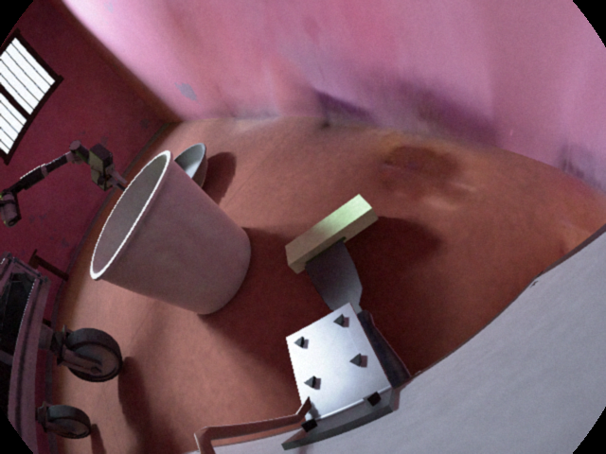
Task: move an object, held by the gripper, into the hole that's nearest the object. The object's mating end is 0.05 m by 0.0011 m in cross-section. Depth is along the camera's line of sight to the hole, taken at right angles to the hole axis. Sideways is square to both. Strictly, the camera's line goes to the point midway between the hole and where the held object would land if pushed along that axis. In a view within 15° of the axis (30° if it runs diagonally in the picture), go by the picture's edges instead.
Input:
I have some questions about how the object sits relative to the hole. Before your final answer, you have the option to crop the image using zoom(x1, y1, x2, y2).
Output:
zoom(250, 210, 370, 330)
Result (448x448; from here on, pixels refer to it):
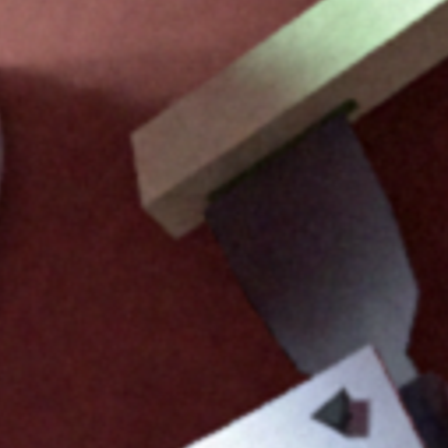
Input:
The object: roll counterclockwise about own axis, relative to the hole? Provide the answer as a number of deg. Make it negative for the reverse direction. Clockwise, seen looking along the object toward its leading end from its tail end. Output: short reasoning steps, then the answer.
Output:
Across its leading end, its midline runs from (203, 210) to (343, 113)
Matched to the hole, that would run from (204, 211) to (342, 112)
So it's rolled about 1° clockwise
Answer: -1
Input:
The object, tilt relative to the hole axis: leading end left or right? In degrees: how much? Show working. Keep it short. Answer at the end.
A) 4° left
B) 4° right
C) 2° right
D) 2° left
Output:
Leading end at (272, 163)
50 mm back along its center line: (332, 279)
If it were straight, that would be at (315, 277)
The difference has a component of 14.6 px right
At about 4.11 px/mm, that's 14.6 / 4.11 = 3.6 mm
Its tail end leans asin(3.6 / 50) = 4° that way, so its leading end points left
Answer: A
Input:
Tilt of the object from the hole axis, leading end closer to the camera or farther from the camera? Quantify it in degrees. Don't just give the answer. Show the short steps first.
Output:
If it were straight, the object would be seen about 37° from end-on
It's seen about 40° from end-on
Its tail end leans 40 - 37 = 3° farther from the camera, so its leading end points closer to the camera
Answer: 3° closer
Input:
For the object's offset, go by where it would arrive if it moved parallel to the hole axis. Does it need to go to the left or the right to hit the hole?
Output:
right
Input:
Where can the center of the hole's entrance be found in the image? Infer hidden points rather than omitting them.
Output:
(281, 153)
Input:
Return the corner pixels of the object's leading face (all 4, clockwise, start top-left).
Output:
(202, 209), (342, 112), (344, 115), (204, 211)
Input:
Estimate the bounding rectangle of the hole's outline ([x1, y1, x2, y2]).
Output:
[202, 95, 361, 207]
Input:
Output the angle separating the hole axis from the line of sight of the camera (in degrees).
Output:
36
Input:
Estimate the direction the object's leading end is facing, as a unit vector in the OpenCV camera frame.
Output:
[-0.23, -0.49, 0.84]
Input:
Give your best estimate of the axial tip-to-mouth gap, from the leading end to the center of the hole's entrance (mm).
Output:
4.8
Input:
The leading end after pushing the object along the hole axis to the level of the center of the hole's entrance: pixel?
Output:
(269, 153)
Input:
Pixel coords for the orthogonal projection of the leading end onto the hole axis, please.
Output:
(284, 162)
